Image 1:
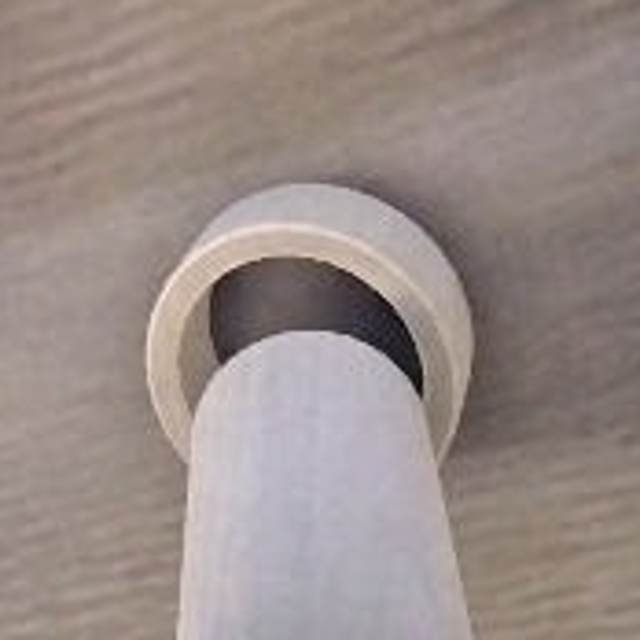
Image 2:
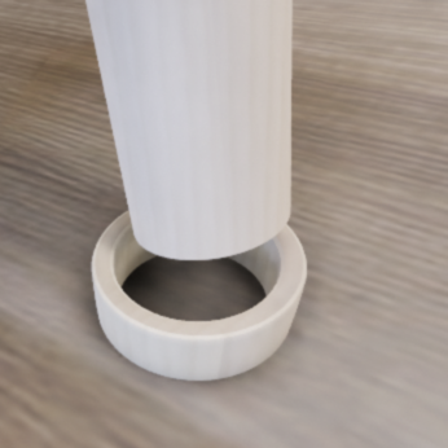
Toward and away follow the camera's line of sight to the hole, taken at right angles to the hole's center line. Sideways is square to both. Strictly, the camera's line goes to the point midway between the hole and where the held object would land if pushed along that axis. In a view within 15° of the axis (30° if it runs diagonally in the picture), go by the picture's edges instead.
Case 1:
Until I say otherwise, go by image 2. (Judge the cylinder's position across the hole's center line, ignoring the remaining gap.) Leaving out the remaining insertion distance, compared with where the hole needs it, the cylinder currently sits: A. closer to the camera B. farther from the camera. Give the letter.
B

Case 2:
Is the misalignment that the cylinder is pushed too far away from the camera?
Yes

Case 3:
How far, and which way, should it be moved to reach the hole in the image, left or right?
2.1 mm left

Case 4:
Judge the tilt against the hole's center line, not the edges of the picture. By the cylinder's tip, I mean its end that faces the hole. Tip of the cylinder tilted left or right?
Right

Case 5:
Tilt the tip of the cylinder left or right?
Left

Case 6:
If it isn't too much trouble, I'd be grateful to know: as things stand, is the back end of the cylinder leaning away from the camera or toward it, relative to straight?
Away

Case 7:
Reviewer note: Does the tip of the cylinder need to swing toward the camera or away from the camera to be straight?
The tip needs to swing 11° away from the camera.
